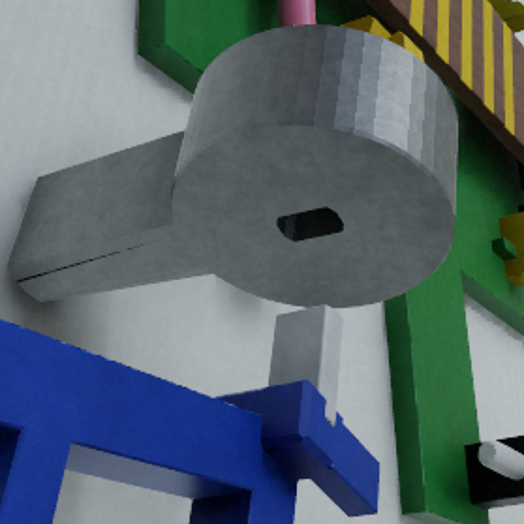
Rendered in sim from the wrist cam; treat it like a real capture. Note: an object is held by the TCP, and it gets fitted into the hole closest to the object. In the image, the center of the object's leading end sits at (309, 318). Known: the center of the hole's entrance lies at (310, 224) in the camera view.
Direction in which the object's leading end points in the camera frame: [0.11, -0.76, 0.64]
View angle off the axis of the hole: 50°
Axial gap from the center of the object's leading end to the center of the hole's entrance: 20.1 mm
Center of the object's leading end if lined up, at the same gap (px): (296, 322)
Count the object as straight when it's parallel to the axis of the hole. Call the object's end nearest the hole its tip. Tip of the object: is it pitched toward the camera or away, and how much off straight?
Toward, 2°
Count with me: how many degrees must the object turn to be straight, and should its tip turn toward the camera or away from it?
2 degrees, away from the camera.
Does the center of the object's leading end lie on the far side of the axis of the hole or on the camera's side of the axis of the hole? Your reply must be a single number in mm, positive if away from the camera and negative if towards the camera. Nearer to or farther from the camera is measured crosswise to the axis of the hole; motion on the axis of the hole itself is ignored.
-1.5
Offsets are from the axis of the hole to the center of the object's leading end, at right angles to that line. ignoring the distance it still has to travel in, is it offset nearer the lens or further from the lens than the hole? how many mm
nearer the lens, 1.5 mm
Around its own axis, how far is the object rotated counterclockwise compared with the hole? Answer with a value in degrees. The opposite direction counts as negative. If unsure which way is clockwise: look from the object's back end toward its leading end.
+2
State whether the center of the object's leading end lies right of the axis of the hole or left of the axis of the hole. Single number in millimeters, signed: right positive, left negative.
+2.0
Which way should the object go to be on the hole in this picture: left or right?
left
